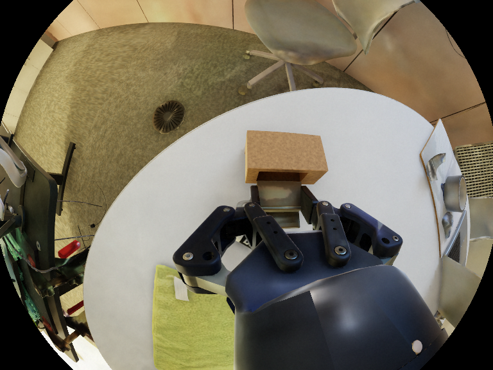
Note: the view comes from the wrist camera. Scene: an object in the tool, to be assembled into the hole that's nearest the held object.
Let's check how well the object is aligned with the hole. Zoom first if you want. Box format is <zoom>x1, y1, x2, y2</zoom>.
<zoom>230, 150, 330, 250</zoom>
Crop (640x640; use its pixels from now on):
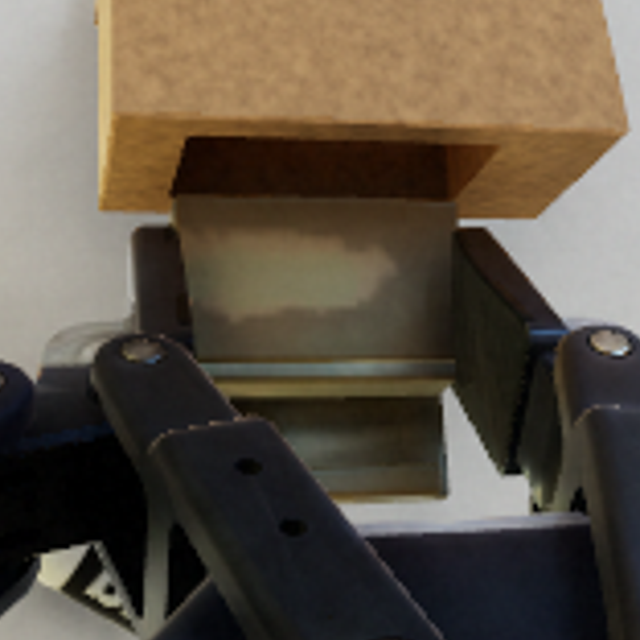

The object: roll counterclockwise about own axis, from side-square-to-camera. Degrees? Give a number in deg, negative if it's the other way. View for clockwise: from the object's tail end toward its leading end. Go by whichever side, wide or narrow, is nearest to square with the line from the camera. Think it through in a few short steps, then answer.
Across its leading end, its midline runs from [167, 217] to [438, 221]
Square to the camera, that would run from [168, 229] to [444, 208]
So it's rolled about 13° clockwise
Answer: -13

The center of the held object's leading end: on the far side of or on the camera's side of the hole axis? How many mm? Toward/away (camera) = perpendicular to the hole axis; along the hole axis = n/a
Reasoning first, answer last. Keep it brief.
Leading end at [306, 219], hole at [331, 172]
Gap along the axis ≈ 3.5 mm
Pushed straight in, it lands at [305, 198]
Its miss has a component of 23.8 px away from the camera
Scale that way ≈ 2.53 px/mm
Offset = 23.8 / 2.53 = 9.4 mm
Answer: Far side, 9.4 mm

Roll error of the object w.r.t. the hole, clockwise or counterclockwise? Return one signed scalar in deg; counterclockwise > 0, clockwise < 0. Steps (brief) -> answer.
Across its leading end, its midline runs from [167, 217] to [438, 221]
Matched to the hole, that would run from [167, 216] to [437, 222]
So it's rolled about 1° counterclockwise
Answer: 1

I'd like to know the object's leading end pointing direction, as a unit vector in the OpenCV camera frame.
[0.00, -0.92, 0.38]

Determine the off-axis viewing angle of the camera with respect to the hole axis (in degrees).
67°

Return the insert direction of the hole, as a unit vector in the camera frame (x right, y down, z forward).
[-0.01, -0.93, 0.36]
